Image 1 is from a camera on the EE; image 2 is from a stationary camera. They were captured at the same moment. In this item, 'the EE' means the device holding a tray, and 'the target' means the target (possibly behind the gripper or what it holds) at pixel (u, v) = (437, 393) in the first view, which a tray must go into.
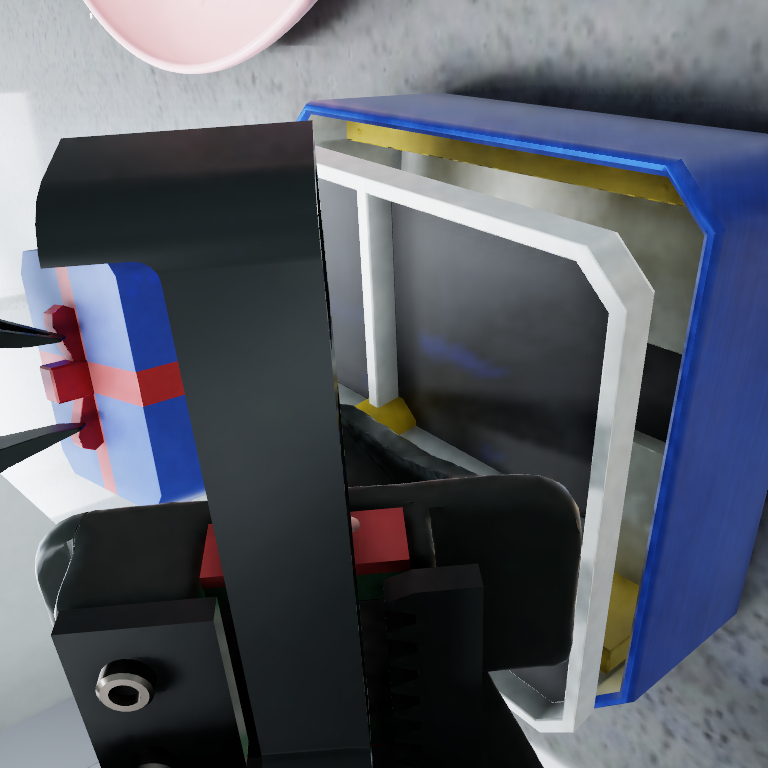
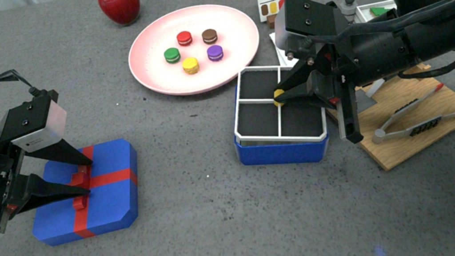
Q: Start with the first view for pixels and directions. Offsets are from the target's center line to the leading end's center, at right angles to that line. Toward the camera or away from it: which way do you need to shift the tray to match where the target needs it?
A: Away

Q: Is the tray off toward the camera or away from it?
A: toward

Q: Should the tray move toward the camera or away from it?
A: away

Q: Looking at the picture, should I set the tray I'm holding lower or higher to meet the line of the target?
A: higher

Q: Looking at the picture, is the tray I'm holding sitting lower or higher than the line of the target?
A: lower

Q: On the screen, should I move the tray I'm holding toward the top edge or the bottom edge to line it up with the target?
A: top

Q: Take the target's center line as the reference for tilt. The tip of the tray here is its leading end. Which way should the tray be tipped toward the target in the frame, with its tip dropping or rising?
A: dropping

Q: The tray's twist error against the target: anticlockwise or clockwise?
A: The twist error is clockwise.

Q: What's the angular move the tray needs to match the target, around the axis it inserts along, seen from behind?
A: 3 degrees counterclockwise

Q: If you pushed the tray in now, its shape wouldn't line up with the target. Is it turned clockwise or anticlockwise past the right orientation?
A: It's turned clockwise past it.

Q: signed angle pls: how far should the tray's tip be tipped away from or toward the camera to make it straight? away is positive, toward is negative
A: +3°
